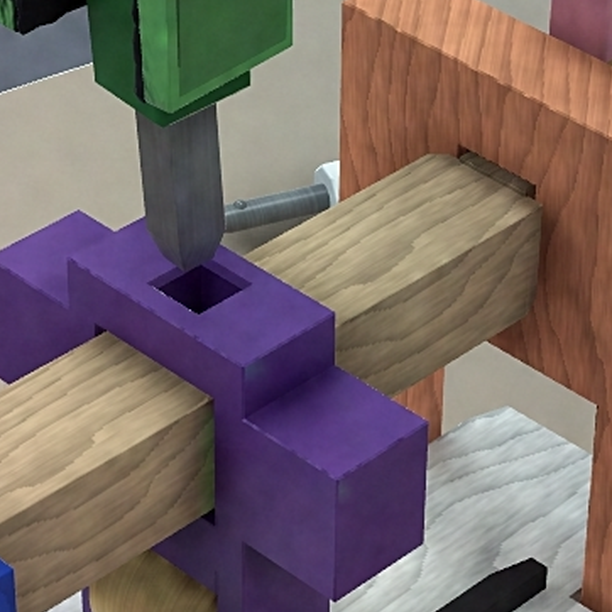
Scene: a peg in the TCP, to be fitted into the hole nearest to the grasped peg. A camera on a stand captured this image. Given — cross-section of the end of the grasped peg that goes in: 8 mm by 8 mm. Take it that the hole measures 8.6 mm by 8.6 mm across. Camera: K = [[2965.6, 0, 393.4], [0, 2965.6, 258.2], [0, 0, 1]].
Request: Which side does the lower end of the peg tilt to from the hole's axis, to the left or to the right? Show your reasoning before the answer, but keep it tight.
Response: Lower end at (188, 258)
20 mm back along its center line: (178, 138)
If it were straight, that would be at (186, 135)
The difference has a component of 8.0 px to the left
At about 7.49 px/mm, that's 8.0 / 7.49 = 1.1 mm
Its upper end leans asin(1.1 / 20) = 3° that way, so its lower end points to the right
Final answer: Right
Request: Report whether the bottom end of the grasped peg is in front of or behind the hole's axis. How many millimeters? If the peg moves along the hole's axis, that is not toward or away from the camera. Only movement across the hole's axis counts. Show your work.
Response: Lower end at (188, 258), hole at (199, 283)
Gap along the axis ≈ 5.5 mm
Pushed straight in, it lands at (189, 290)
Its miss has a component of 6.3 px toward the viewer
Scale that way ≈ 4.19 px/mm
Offset = 6.3 / 4.19 = 1.5 mm
Final answer: In front, 1.5 mm
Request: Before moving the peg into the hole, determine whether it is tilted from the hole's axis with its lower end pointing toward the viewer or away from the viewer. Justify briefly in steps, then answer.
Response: Lower end at (188, 258)
20 mm back along its center line: (178, 138)
If it were straight, that would be at (186, 135)
The difference has a component of 2.2 px toward the viewer
At about 4.05 px/mm, that's 2.2 / 4.05 = 0.5 mm
Its upper end leans asin(0.5 / 20) = 1° that way, so its lower end points away from the viewer
Final answer: Away
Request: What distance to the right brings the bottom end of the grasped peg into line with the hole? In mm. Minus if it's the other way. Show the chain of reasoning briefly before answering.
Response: Lower end at (188, 258), hole at (199, 283)
Gap along the axis ≈ 5.5 mm
Pushed straight in, it lands at (189, 290)
Its miss has a component of 10.5 px to the left
Scale that way ≈ 7.21 px/mm
Offset = 10.5 / 7.21 = 1.5 mm
Final answer: +1.5
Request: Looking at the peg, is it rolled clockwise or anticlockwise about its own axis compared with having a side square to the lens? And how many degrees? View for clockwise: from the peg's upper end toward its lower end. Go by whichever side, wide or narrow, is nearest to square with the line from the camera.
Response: Anticlockwise, 35°
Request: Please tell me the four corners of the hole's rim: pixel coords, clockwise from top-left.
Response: (152, 283), (201, 256), (247, 284), (198, 311)
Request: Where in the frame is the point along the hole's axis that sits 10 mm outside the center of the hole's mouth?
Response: (198, 224)
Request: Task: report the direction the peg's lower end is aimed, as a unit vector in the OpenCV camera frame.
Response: [0.03, 0.80, 0.60]
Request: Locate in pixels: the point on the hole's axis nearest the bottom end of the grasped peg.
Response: (199, 251)
